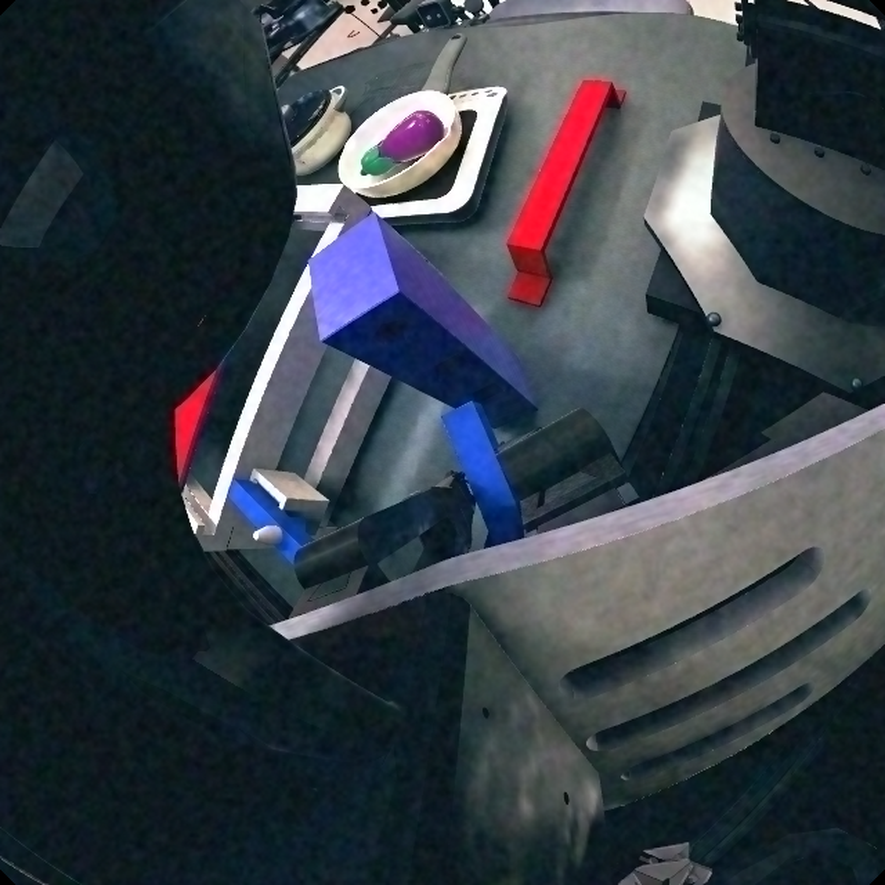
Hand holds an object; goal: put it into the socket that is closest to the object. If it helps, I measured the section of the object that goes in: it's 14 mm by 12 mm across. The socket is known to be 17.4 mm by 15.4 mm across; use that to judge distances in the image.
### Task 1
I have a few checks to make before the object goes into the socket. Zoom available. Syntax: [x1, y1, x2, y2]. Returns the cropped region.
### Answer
[340, 280, 610, 550]
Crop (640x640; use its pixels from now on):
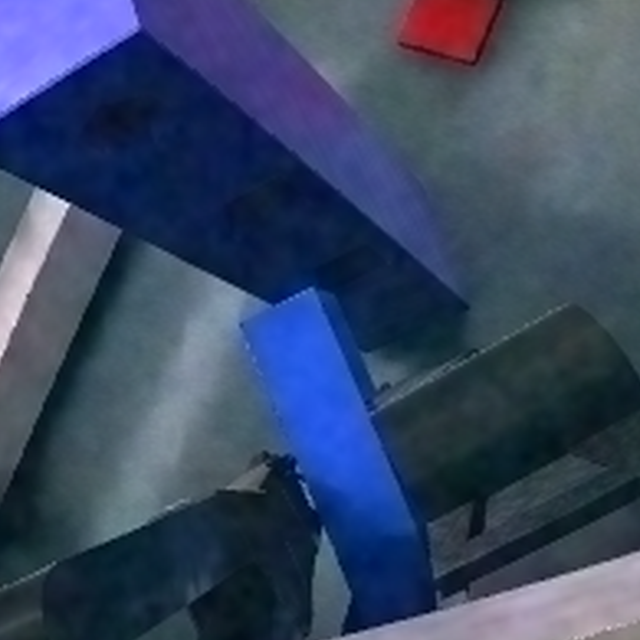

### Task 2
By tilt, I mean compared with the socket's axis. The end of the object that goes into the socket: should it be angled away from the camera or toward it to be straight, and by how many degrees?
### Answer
Away from the camera, 9°

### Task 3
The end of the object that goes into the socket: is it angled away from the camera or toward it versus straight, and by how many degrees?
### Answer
Toward the camera, 9°

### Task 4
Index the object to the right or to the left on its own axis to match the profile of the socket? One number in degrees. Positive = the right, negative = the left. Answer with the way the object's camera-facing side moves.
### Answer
-3

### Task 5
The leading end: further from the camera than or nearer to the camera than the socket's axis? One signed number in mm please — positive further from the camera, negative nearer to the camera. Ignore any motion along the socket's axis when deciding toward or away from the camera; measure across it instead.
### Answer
-10.4

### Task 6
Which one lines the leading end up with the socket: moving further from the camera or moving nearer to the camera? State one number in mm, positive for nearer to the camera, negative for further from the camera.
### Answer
-10.4

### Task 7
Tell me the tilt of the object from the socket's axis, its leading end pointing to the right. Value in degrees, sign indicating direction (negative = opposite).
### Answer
-5

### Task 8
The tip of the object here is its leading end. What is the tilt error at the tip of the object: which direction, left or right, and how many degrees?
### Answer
Left, 5°

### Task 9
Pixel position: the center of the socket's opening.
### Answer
(256, 211)

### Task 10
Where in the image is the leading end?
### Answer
(287, 307)

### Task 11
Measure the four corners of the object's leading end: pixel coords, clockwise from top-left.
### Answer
(237, 322), (314, 285), (334, 293), (262, 328)

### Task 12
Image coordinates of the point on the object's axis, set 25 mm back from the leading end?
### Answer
(346, 446)

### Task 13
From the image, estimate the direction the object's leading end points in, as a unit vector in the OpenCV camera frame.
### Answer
[-0.38, -0.91, 0.16]

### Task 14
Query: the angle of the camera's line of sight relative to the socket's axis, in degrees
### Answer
63

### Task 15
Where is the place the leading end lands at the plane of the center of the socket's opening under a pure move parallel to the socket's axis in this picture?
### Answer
(247, 186)
